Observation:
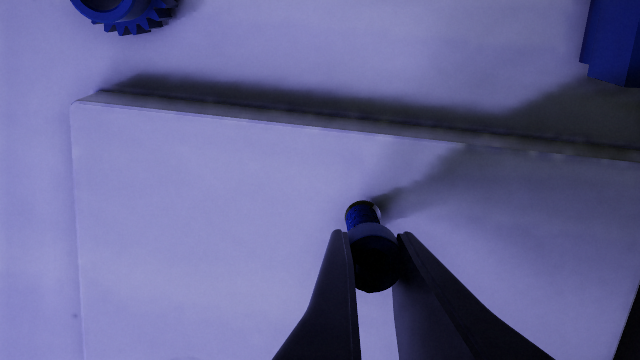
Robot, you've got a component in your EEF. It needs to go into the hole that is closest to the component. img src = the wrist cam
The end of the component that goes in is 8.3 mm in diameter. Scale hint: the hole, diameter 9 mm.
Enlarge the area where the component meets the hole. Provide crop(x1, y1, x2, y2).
crop(300, 150, 430, 280)
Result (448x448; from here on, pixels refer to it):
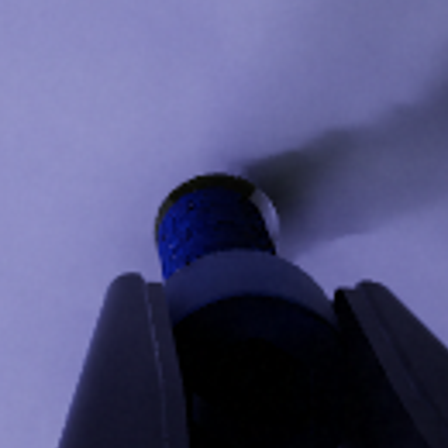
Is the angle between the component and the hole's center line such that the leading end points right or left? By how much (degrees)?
left, 2°
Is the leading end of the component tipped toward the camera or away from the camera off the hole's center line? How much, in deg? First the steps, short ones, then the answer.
Leading end at (212, 237)
20 mm back along its center line: (235, 343)
If it were straight, that would be at (226, 365)
The difference has a component of 20.2 px toward the camera
At about 14.27 px/mm, that's 20.2 / 14.27 = 1.4 mm
Its rear end leans asin(1.4 / 20) = 4° that way, so its leading end points away from the camera
Answer: away, 4°
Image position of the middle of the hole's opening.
(216, 231)
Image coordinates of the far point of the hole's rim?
(222, 286)
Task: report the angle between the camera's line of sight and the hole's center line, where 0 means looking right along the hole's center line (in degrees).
24°
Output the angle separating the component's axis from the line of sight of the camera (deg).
20°
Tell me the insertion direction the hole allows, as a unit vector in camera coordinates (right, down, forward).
[0.03, -0.33, 0.94]
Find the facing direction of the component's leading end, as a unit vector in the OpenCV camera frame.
[0.01, -0.26, 0.97]
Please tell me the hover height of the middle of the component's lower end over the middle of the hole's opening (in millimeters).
1.4 mm
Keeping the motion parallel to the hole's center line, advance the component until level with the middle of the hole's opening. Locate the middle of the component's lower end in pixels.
(211, 229)
